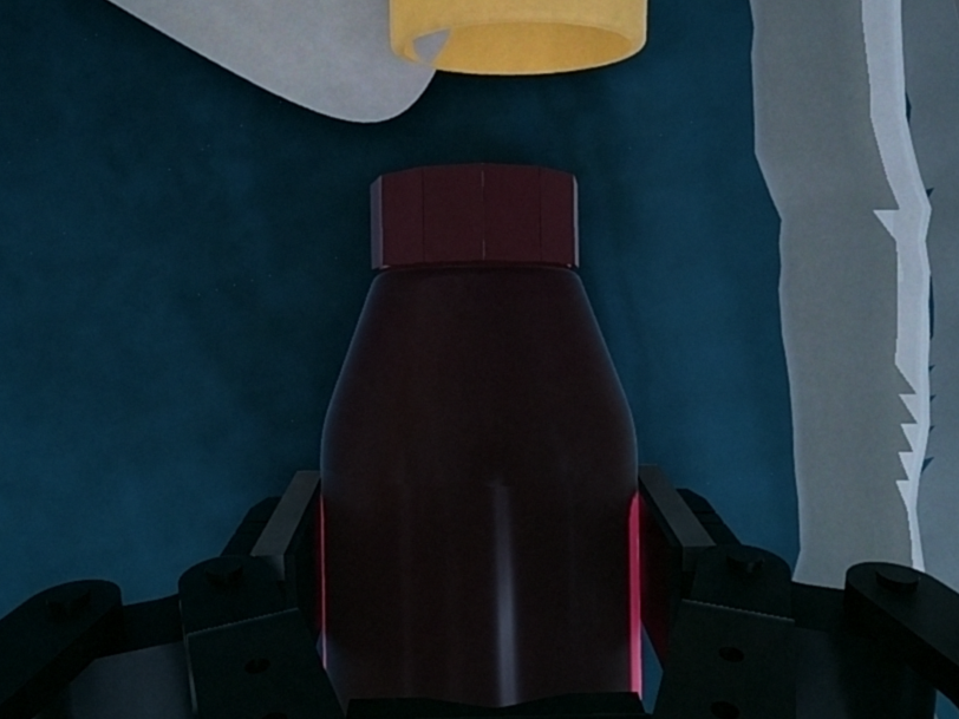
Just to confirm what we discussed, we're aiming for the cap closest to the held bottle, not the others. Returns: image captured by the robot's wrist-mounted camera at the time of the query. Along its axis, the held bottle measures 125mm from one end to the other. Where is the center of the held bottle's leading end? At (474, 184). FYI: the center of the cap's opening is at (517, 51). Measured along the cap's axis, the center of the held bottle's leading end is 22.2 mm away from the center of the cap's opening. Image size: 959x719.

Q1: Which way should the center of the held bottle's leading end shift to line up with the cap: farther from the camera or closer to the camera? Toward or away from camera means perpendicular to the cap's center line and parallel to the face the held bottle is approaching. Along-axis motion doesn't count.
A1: Closer
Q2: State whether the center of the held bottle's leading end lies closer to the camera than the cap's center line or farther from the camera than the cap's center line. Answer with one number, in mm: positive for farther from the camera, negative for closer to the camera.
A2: 4
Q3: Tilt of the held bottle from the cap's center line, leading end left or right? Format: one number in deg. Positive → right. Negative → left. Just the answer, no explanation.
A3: -1
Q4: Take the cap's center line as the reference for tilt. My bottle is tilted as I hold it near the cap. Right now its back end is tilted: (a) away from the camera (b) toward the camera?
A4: b
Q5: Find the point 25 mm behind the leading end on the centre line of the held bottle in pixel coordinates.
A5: (476, 323)
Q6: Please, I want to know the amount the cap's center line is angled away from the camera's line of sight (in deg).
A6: 78
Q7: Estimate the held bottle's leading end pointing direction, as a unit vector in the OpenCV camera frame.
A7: [-0.02, -1.00, 0.00]
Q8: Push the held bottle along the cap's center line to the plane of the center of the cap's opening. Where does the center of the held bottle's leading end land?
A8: (473, 57)
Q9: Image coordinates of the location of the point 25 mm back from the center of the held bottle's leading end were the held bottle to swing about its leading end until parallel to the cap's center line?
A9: (475, 322)
